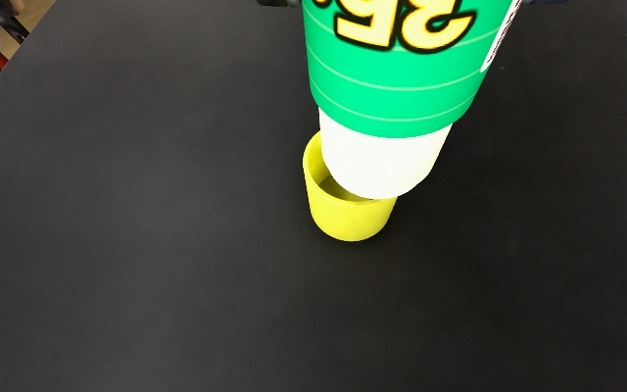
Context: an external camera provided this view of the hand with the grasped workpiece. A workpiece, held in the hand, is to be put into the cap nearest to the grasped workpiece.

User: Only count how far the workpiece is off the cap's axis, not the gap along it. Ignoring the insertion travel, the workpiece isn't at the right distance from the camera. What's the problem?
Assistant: It's too close to the camera.
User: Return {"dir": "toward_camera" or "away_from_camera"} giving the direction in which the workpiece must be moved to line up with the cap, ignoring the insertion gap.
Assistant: {"dir": "away_from_camera"}
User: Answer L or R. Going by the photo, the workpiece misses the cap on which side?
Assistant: R
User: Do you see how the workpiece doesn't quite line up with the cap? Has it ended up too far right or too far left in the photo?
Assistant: It's ended up too far right.
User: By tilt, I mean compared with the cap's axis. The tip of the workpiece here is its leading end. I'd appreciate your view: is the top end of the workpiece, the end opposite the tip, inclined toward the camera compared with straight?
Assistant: No
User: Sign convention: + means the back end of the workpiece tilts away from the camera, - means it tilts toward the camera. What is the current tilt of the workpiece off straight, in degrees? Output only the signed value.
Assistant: +2
